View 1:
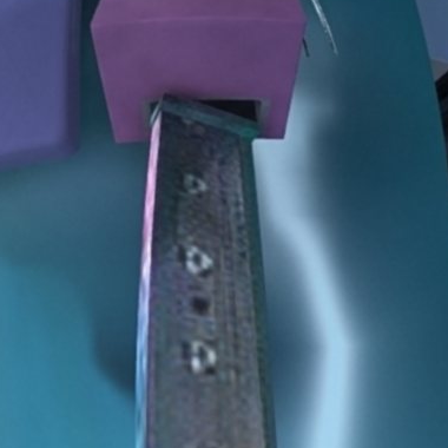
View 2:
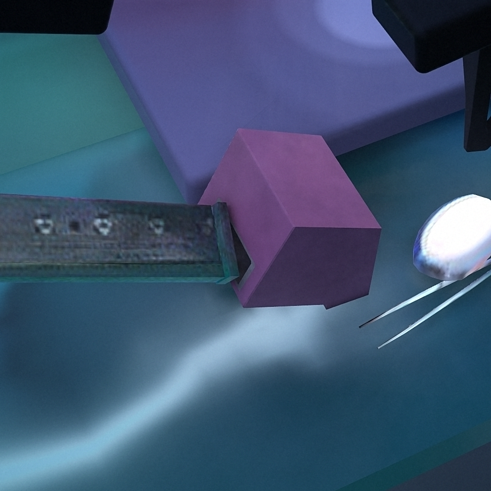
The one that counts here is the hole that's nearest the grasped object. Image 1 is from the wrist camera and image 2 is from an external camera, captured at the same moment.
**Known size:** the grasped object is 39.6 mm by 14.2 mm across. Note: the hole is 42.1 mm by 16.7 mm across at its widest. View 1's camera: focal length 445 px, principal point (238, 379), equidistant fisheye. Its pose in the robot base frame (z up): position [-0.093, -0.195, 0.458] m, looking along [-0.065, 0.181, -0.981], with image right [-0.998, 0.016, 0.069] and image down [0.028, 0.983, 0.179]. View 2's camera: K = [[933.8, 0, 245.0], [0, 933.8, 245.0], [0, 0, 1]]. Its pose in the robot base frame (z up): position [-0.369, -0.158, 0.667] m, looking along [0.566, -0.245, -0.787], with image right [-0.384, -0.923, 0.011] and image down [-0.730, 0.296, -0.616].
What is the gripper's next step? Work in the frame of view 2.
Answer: Twist the grasped object 24 degrees counterclockwise, as seen from its rear end. Then guide it straight in.
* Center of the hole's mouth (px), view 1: (205, 115)
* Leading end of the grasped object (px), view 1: (205, 118)
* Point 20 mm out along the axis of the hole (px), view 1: (205, 150)
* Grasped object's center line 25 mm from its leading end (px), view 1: (206, 162)
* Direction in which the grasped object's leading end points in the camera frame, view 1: [-0.05, -0.95, 0.29]
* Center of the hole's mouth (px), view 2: (229, 243)
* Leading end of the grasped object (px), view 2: (226, 243)
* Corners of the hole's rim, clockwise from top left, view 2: (220, 202), (251, 262), (238, 284), (207, 225)
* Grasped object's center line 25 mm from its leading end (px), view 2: (184, 241)
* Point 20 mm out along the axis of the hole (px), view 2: (195, 242)
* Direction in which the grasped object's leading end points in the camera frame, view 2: [0.81, 0.02, 0.58]
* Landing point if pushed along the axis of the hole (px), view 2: (229, 243)
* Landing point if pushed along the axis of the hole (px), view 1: (205, 115)
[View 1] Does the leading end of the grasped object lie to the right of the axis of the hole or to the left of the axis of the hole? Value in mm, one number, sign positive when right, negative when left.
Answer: +0.1
